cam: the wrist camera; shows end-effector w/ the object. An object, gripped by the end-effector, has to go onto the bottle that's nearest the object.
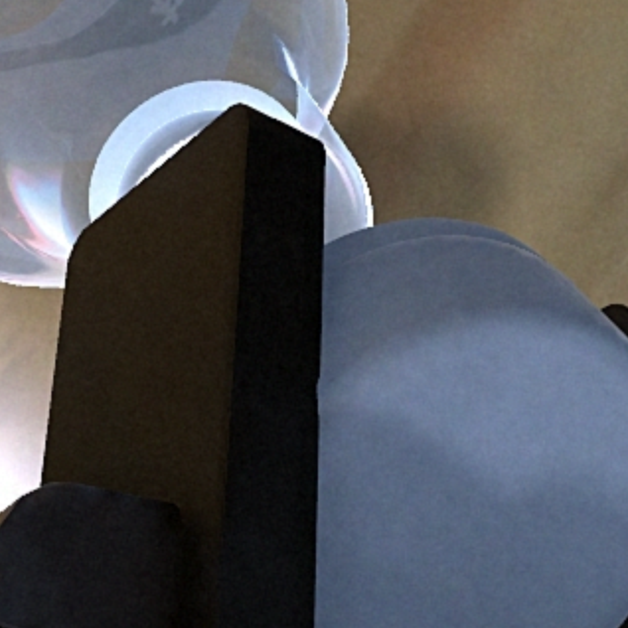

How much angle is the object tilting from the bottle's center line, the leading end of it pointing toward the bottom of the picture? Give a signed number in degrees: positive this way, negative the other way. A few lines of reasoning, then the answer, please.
Leading end at (395, 415)
10 mm back along its center line: (453, 489)
If it were straight, that would be at (452, 491)
The difference has a component of 2.4 px toward the top of the picture
At about 13.45 px/mm, that's 2.4 / 13.45 = 0.2 mm
Its back end leans asin(0.2 / 10) = 1° that way, so its leading end points toward the bottom of the picture
Answer: 1
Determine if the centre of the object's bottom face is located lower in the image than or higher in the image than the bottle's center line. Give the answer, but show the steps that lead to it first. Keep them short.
Leading end at (395, 415), bottle at (241, 242)
Gap along the axis ≈ 35.2 mm
Pushed straight on, it lands at (245, 216)
Its miss has a component of 25.4 px toward the top of the picture
Scale that way ≈ 10.54 px/mm
Offset = 25.4 / 10.54 = 2.4 mm
Answer: Higher
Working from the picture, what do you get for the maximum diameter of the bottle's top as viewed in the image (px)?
284
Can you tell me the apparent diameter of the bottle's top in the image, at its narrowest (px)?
244
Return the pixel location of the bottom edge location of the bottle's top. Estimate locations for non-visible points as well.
(242, 369)
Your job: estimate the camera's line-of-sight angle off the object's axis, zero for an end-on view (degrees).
36
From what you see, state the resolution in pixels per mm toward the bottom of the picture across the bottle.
10.5
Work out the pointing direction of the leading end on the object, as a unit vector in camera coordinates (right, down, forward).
[-0.33, -0.29, 0.90]
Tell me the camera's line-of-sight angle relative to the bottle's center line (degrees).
30
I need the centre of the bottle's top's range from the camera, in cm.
16.0 cm
